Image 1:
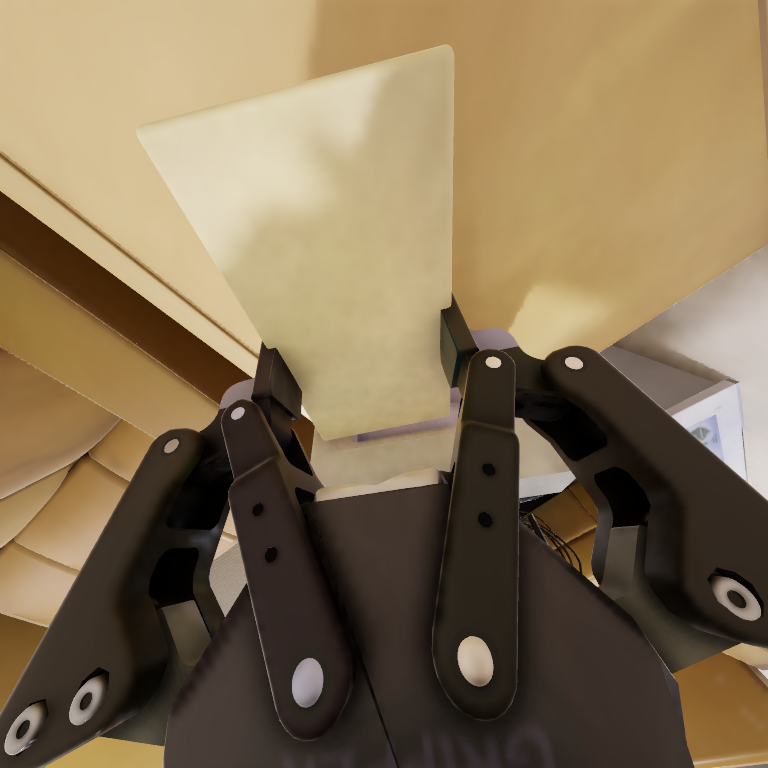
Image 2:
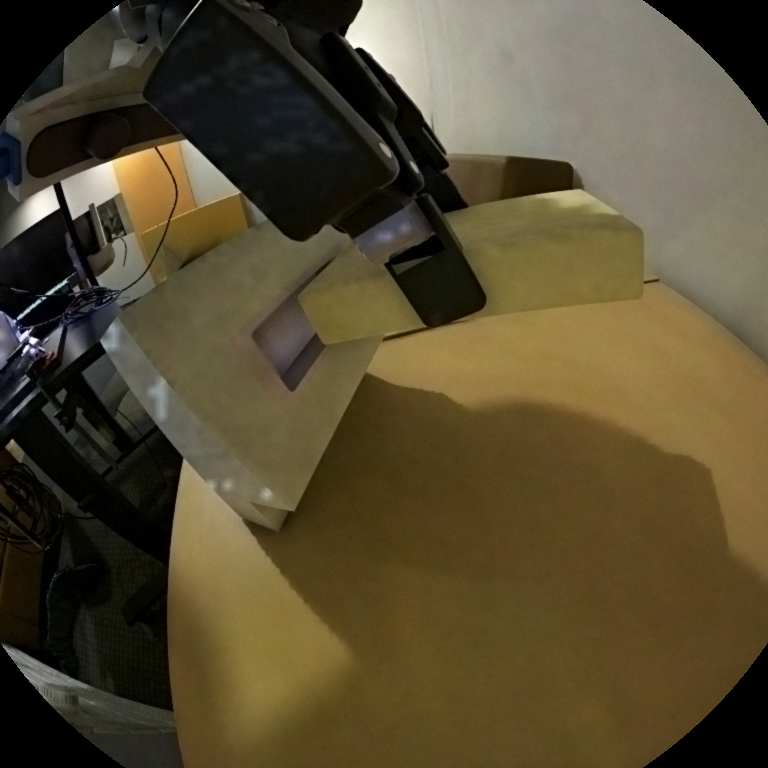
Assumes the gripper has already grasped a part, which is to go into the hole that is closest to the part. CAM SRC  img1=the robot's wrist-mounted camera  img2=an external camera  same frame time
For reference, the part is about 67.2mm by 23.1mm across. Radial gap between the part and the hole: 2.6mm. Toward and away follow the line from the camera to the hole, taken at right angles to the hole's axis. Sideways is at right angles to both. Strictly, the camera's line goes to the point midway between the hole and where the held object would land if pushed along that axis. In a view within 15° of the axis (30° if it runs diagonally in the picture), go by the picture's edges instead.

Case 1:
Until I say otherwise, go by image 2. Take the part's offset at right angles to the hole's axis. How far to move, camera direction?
13.5 mm toward the camera.

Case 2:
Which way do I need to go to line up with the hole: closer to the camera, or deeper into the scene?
Closer to the camera.

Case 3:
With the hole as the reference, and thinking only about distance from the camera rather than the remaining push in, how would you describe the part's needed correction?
Closer to the camera

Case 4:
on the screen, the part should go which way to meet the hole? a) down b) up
a

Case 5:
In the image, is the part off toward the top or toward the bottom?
Top

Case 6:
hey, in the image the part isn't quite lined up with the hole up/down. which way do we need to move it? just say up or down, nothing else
down

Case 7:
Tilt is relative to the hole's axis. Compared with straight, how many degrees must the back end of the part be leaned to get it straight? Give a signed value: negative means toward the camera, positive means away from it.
-2°

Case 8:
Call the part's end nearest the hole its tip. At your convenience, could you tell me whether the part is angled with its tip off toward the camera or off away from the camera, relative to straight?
Toward

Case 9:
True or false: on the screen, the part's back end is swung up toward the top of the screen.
False

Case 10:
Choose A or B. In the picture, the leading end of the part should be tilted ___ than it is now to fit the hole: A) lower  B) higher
A

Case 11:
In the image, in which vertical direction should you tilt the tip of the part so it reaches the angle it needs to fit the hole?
Down
